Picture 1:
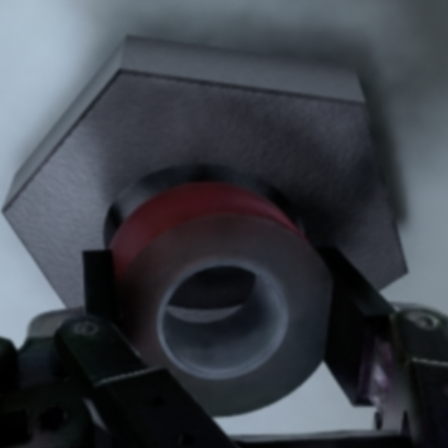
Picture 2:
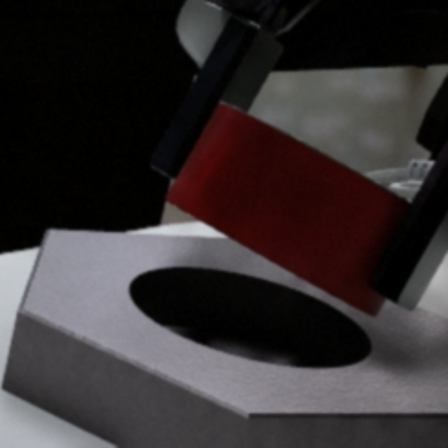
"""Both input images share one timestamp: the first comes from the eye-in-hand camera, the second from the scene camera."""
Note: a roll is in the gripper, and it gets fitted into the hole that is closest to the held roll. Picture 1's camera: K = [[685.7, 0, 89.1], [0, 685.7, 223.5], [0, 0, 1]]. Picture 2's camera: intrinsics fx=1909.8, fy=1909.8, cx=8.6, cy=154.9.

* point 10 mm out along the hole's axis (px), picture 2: [260, 272]
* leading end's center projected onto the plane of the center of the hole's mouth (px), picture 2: [254, 315]
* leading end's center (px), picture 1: [204, 275]
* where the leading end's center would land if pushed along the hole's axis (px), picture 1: [204, 241]

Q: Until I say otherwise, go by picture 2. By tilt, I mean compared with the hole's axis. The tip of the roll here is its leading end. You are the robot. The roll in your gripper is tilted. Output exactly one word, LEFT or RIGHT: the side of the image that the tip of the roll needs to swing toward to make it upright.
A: RIGHT
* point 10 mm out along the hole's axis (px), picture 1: [201, 268]

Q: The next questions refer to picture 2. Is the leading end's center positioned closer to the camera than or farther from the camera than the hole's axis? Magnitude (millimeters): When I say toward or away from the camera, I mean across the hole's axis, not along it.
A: 0.4 mm farther
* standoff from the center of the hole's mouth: 13.4 mm
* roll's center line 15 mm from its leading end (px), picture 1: [215, 301]
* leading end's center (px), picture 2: [268, 259]
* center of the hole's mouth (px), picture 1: [201, 243]
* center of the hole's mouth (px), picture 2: [250, 315]

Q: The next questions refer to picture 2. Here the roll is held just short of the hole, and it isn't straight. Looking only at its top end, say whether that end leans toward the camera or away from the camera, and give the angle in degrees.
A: Away from the camera, 16.8°

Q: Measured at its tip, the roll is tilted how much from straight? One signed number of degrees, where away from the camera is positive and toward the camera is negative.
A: -16.8°
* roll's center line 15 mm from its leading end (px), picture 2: [302, 198]
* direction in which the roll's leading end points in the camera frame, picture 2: [-0.49, 0.87, 0.03]

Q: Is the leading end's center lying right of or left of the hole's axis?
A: right

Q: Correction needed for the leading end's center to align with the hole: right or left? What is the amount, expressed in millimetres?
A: 1.0 mm left
